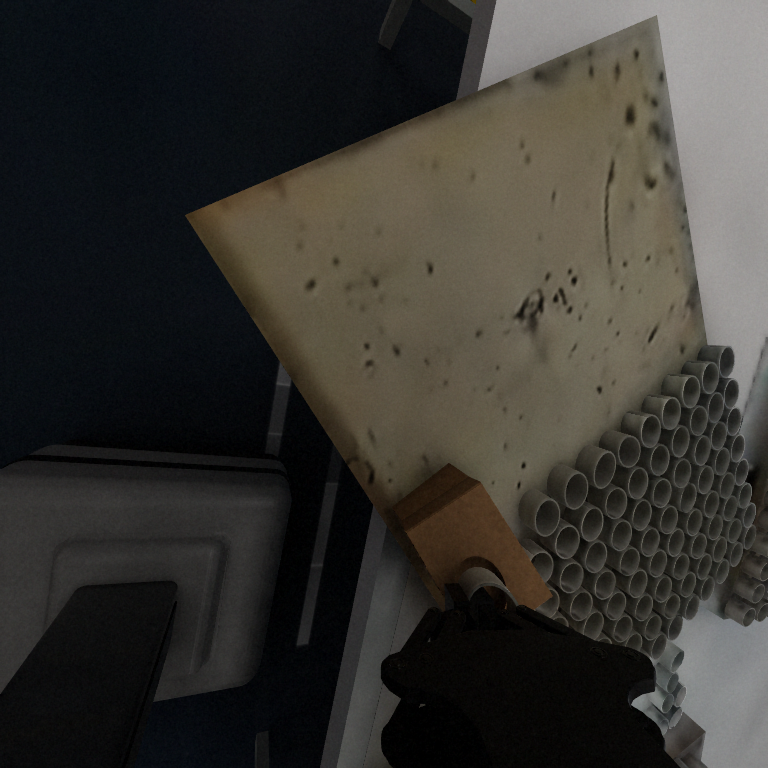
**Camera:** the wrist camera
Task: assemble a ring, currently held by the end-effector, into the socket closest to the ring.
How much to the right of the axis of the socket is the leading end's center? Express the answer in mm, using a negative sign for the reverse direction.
-2.1
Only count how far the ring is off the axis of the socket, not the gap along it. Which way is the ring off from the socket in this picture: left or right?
left
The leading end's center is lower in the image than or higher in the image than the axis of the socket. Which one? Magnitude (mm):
lower, 1.6 mm
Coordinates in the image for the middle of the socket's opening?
[480, 588]
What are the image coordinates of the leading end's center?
[482, 599]
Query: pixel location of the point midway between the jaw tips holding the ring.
[461, 598]
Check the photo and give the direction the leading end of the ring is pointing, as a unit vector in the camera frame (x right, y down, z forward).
[-0.03, 0.13, 0.99]
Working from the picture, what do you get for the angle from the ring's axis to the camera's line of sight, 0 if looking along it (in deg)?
30.9°
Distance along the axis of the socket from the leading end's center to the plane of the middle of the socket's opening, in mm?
8.9 mm
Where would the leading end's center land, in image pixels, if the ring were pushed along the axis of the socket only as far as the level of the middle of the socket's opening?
[477, 591]
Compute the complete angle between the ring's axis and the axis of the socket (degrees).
1.6°
